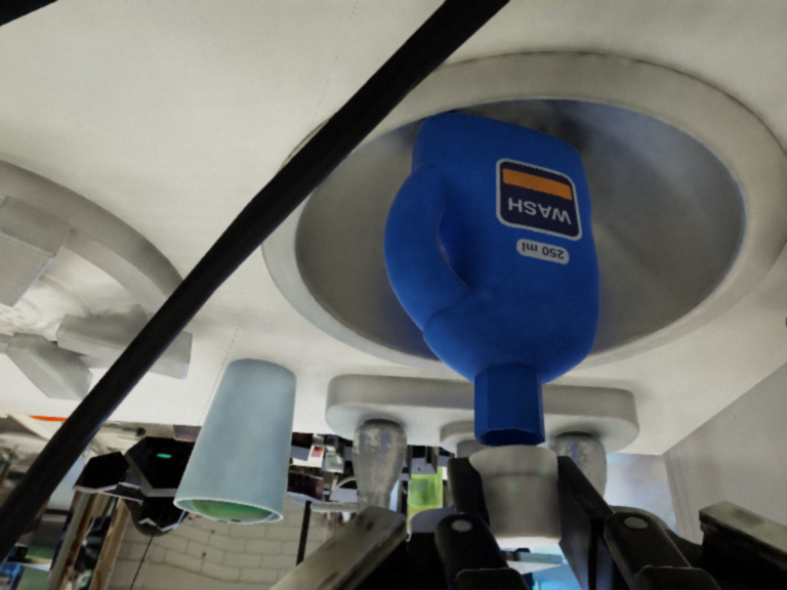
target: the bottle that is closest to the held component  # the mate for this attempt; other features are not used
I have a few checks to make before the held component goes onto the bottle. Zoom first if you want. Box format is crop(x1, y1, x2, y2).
crop(440, 400, 620, 580)
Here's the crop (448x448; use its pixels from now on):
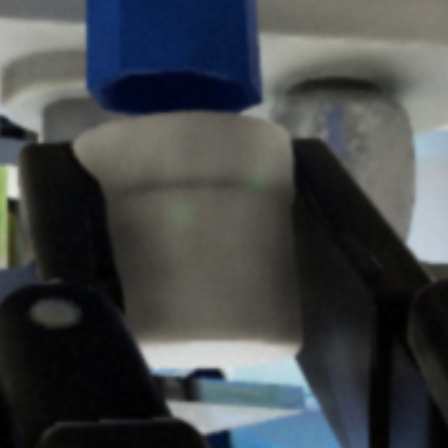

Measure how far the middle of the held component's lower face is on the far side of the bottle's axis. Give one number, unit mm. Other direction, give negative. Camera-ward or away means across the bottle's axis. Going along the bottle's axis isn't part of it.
6

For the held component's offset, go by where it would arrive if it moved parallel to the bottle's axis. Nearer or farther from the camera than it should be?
farther

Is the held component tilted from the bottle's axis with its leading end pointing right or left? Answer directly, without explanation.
Left

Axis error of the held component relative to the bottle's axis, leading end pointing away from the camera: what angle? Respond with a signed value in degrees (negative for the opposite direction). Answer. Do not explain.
-1
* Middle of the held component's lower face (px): (179, 143)
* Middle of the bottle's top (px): (174, 96)
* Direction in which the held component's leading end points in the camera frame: [0.00, -0.84, 0.54]
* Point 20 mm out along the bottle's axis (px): (181, 279)
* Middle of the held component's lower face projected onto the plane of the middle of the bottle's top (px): (177, 112)
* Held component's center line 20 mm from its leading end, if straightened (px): (186, 325)
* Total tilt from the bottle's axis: 4°
